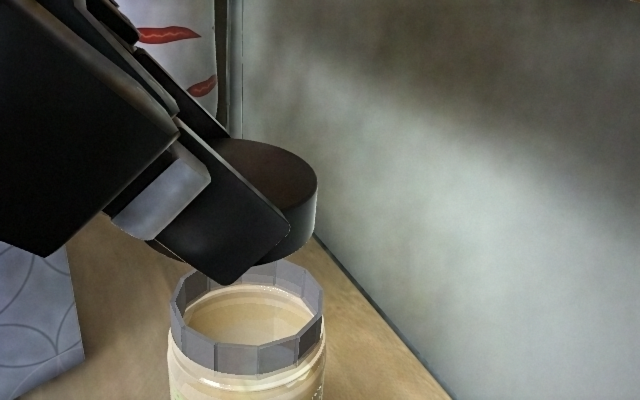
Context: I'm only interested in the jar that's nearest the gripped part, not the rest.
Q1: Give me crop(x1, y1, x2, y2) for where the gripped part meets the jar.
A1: crop(70, 50, 420, 400)
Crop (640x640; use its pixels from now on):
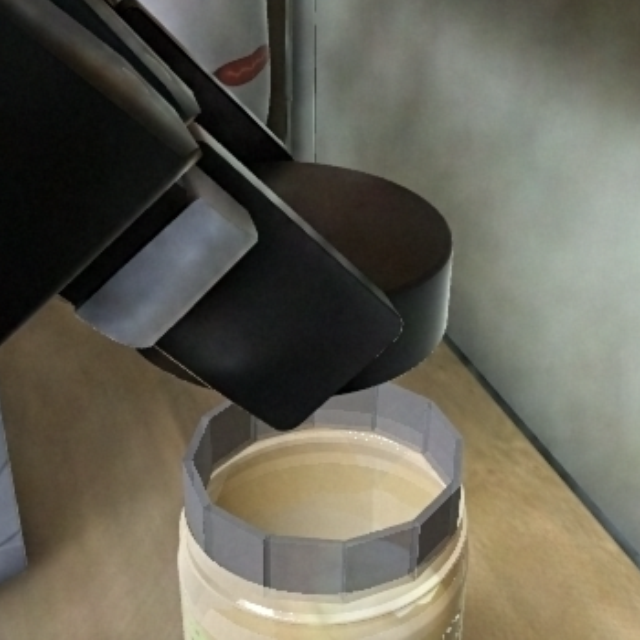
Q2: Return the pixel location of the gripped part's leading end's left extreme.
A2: [121, 301]
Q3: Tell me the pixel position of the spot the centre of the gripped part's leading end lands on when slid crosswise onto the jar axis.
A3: [329, 342]
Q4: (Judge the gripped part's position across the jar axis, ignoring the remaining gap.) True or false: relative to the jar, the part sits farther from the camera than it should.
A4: True
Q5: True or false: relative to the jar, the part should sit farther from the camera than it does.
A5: False
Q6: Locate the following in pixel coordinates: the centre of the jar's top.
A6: [327, 449]
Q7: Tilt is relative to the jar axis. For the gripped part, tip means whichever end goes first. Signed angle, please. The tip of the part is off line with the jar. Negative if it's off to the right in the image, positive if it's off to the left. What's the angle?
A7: 2°
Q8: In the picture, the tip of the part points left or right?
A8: left
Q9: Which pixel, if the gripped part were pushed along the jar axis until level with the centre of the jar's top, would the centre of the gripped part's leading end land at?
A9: [288, 409]
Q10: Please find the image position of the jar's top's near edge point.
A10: [329, 547]
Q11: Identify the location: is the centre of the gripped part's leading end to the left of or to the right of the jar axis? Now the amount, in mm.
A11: left, 6.2 mm
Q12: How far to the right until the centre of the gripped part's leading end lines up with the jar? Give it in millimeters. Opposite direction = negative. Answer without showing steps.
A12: +6.2
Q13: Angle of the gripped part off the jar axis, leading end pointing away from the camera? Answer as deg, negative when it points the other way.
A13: +1
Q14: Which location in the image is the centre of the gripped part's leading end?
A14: [287, 305]
